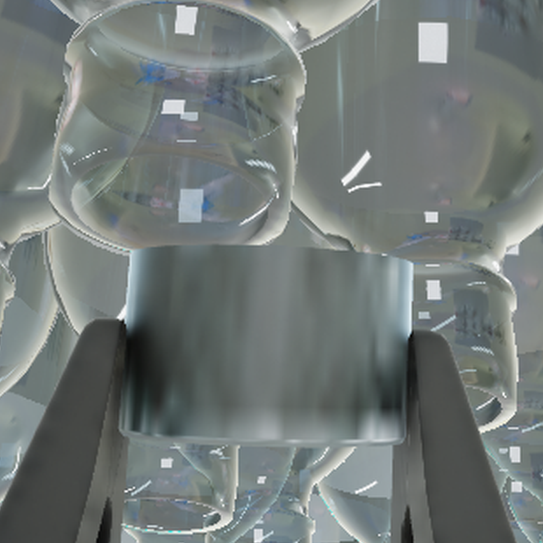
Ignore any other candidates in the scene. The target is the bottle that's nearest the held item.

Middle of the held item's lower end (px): (272, 260)
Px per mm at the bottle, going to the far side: 4.9
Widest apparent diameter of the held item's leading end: 279 px
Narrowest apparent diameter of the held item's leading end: 26 px
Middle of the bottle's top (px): (170, 208)
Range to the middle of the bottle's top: 11.9 cm
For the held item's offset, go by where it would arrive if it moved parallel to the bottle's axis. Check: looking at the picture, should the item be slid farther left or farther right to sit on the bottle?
Farther left
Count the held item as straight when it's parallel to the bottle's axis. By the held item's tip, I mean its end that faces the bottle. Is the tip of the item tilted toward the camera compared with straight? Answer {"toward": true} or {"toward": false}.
{"toward": true}
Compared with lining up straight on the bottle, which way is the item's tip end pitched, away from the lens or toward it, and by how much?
Toward the lens, 22°
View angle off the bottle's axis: 60°
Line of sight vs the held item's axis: 85°
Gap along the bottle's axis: 5 mm
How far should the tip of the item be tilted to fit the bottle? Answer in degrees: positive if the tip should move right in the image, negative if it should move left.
+2°
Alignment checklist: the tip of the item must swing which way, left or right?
right
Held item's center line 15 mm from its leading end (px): (264, 416)
